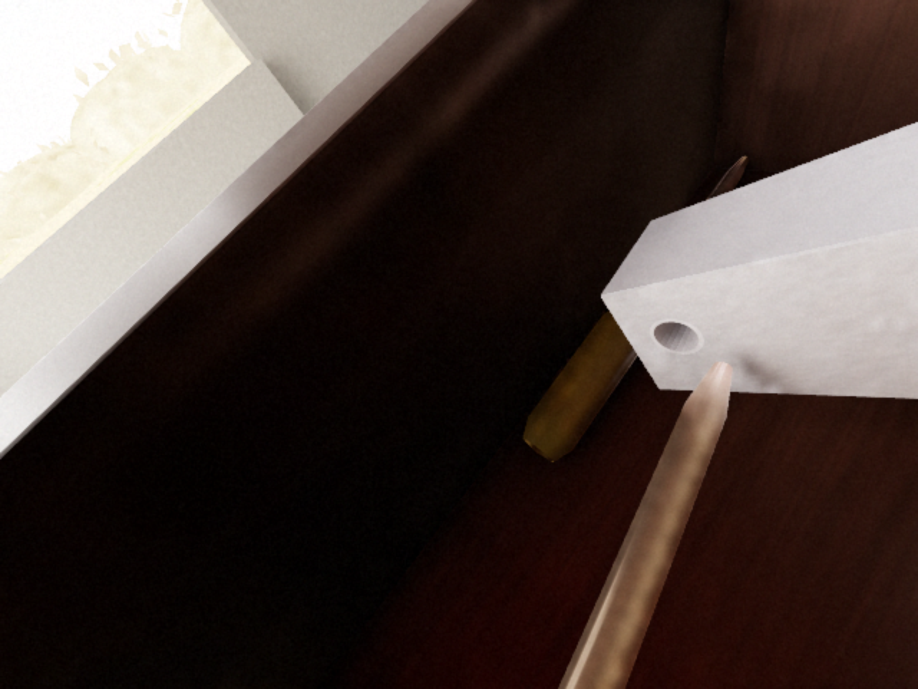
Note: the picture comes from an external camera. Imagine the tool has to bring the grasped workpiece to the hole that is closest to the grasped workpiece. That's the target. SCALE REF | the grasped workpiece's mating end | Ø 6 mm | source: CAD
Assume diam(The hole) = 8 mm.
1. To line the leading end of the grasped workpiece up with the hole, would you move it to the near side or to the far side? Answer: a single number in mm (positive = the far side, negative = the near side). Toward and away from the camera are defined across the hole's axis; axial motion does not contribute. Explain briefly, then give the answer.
Leading end at (722, 367), hole at (675, 337)
Gap along the axis ≈ 4.6 mm
Pushed straight in, it lands at (729, 349)
Its miss has a component of 3.7 px to the near side
Scale that way ≈ 3.67 px/mm
Offset = 3.7 / 3.67 = 1.0 mm
Answer: 1.0
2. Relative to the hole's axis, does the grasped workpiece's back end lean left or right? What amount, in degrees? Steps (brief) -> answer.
Leading end at (722, 367)
50 mm back along its center line: (600, 663)
If it were straight, that would be at (603, 665)
The difference has a component of 3.5 px left
At about 10.61 px/mm, that's 3.5 / 10.61 = 0.3 mm
Its back end leans asin(0.3 / 50) = 0° that way
Answer: 0°
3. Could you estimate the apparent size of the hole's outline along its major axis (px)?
46 px
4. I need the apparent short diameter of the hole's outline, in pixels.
28 px
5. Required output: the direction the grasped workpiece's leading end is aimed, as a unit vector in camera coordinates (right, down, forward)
[0.59, -0.69, 0.41]
